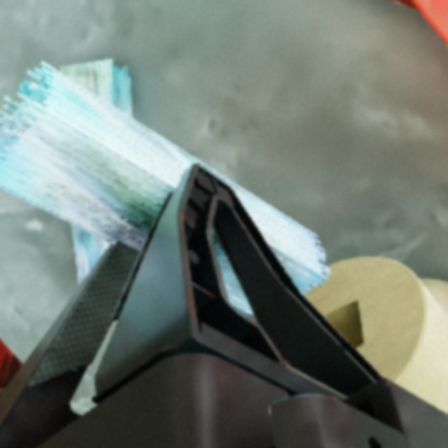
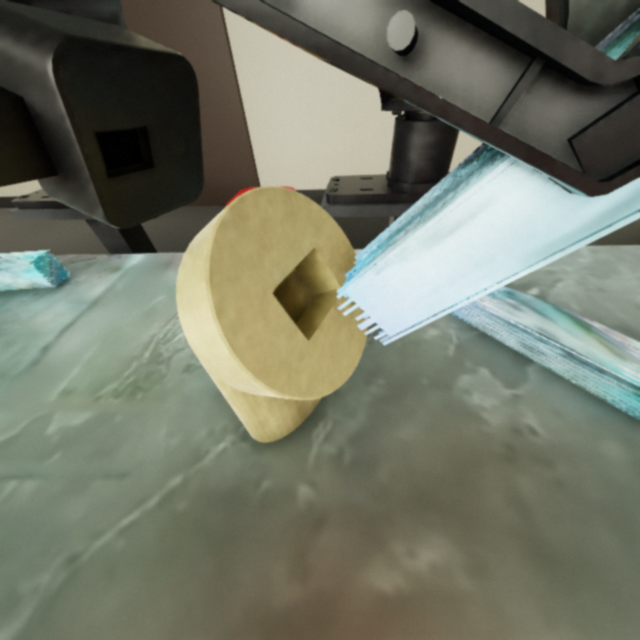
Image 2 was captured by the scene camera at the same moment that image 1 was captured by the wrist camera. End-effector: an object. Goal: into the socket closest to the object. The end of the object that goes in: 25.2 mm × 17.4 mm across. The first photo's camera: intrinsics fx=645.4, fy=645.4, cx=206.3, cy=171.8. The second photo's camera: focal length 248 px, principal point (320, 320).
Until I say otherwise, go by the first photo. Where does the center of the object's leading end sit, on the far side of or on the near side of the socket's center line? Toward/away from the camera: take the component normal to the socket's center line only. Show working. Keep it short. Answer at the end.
The first photo: leading end at (295, 281), socket at (322, 338)
The second photo: leading end at (366, 296), socket at (312, 291)
Let g be the gap along the axis, d the offset away from the first photo's camera, and s the offset to the right in the first photo
s ≈ 5.1 mm
In the first photo it looks 17.4 mm out along the axis: 0.8 g + 0.6 d - 0.01 s = 17.4
In the second photo it looks 5.6 mm across the axis (down is positive): 0.65 d + 0.76 s = 5.6
Solving: g = 19.8 mm, d = 2.7 mm
Answer: far side
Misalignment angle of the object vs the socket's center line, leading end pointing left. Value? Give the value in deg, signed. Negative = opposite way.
-15
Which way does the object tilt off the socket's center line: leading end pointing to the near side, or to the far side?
far side
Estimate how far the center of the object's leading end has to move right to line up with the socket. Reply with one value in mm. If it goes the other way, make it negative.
-5.1
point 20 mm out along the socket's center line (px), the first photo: (285, 296)
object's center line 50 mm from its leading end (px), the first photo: (169, 210)
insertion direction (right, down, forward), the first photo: [0.61, 0.72, 0.34]
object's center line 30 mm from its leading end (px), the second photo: (478, 217)
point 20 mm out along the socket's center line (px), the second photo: (363, 276)
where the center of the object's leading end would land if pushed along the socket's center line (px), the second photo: (314, 308)
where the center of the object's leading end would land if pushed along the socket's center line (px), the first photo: (331, 324)
